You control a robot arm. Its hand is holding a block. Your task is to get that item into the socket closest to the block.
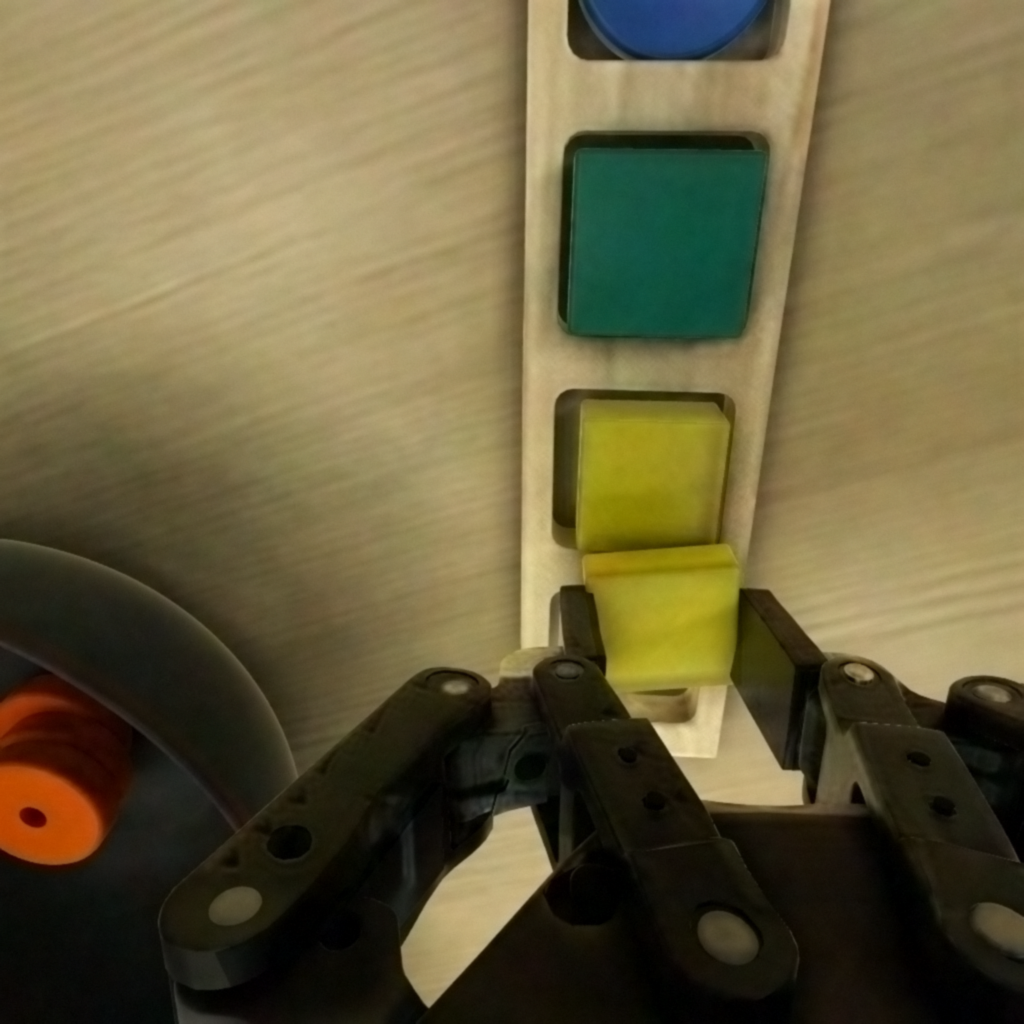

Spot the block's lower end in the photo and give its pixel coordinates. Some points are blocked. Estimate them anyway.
(656, 606)
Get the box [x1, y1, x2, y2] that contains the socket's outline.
[545, 589, 712, 724]
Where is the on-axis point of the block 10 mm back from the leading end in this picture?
(662, 632)
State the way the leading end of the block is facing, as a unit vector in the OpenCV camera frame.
[0.02, -0.46, 0.89]
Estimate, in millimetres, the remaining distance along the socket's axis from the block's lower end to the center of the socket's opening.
10 mm
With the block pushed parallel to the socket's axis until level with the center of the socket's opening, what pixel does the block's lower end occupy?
(651, 585)
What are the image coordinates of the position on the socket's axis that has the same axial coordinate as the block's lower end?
(627, 682)
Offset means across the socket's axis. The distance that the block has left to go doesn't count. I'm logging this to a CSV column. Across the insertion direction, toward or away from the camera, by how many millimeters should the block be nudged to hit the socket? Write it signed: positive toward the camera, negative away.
-20
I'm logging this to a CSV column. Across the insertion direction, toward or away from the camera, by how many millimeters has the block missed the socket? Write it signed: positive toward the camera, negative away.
20
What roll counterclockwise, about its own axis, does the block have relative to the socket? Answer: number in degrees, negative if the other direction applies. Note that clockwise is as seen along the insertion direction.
+6
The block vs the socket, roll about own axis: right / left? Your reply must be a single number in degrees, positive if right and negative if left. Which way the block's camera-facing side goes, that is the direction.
-6
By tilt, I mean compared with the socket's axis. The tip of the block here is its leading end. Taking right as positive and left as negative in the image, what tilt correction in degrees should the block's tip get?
2°
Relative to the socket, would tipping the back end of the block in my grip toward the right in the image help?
No
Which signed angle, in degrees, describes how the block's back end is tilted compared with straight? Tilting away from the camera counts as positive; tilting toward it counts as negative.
+4°
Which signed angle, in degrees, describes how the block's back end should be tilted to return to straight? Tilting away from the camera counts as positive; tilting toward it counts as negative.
-4°
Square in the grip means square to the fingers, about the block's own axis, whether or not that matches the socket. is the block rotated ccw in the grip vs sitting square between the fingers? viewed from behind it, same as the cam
yes
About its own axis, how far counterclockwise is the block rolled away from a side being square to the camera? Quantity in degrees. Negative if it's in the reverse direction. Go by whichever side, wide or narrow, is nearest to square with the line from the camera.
-11
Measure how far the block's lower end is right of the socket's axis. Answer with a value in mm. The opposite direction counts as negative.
+9
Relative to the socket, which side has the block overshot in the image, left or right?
Right
